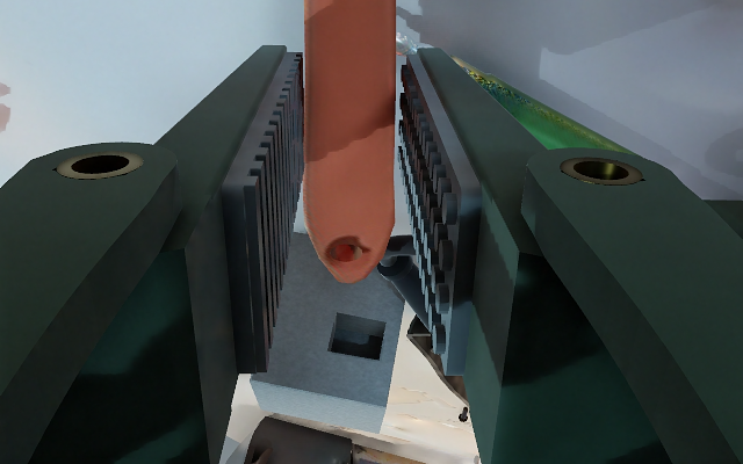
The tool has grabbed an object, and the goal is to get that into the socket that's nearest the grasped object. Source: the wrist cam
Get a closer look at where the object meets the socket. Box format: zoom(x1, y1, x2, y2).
zoom(150, 50, 520, 420)
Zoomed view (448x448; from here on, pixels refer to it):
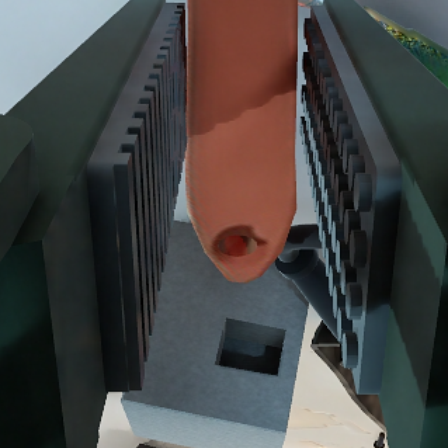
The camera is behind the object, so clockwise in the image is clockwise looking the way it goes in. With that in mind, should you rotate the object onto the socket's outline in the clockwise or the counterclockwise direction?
Rotate it in the clockwise direction.
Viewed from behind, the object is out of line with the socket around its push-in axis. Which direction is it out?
Counterclockwise
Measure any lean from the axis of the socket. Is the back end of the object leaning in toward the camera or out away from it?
away
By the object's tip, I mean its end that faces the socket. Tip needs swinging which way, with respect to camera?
Away from the camera.
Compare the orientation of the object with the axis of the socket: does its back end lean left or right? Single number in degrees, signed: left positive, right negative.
-1
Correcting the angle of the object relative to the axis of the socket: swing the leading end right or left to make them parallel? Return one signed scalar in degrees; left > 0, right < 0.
-1
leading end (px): [240, 258]
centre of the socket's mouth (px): [250, 346]
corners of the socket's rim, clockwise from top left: [225, 317], [286, 329], [277, 377], [214, 364]
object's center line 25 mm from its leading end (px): [245, 190]
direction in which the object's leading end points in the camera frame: [-0.07, 0.56, 0.83]
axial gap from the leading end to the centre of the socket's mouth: 55.2 mm
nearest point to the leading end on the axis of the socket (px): [258, 259]
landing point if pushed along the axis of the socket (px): [236, 345]
